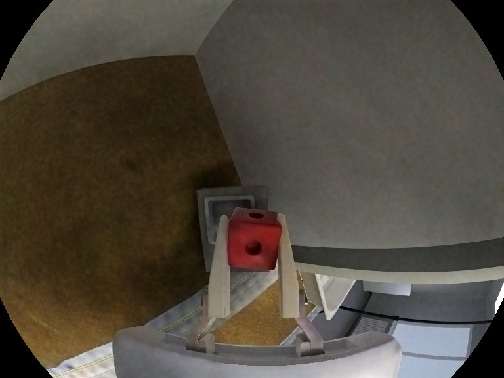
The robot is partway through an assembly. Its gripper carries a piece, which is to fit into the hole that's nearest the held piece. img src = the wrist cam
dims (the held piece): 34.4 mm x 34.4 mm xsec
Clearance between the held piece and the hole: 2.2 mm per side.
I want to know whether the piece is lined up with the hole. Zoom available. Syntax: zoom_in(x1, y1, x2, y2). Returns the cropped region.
zoom_in(180, 160, 360, 340)
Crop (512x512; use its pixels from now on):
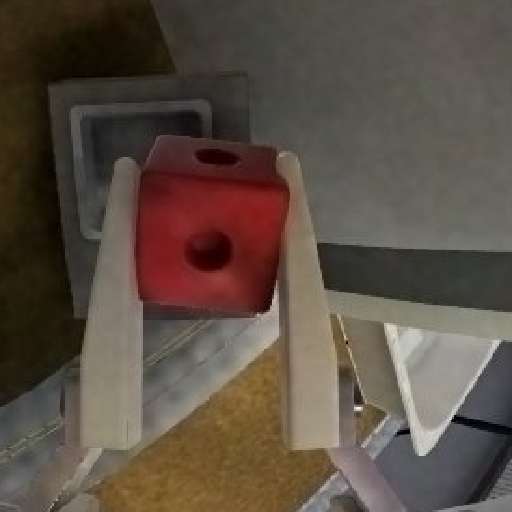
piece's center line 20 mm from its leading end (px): [209, 224]
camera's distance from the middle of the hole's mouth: 17.1 cm
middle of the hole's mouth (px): [143, 173]
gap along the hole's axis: 14.6 mm
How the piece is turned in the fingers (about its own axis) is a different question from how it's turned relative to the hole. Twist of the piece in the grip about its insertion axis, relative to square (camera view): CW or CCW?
CW
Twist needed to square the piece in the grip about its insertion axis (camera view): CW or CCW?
CCW
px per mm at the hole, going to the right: 3.1
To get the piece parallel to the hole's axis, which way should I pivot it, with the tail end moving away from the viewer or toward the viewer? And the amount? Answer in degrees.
5° toward
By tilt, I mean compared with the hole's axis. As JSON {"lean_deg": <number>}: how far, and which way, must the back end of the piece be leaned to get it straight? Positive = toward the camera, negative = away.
{"lean_deg": 5}
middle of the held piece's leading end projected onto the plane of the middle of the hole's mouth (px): [213, 182]
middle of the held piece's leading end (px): [211, 195]
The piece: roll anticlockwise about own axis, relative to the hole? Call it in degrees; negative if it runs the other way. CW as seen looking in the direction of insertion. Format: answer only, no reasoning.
-9
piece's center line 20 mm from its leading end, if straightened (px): [209, 217]
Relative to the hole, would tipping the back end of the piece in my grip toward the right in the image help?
No
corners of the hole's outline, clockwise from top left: [79, 115], [201, 109], [207, 229], [90, 231]
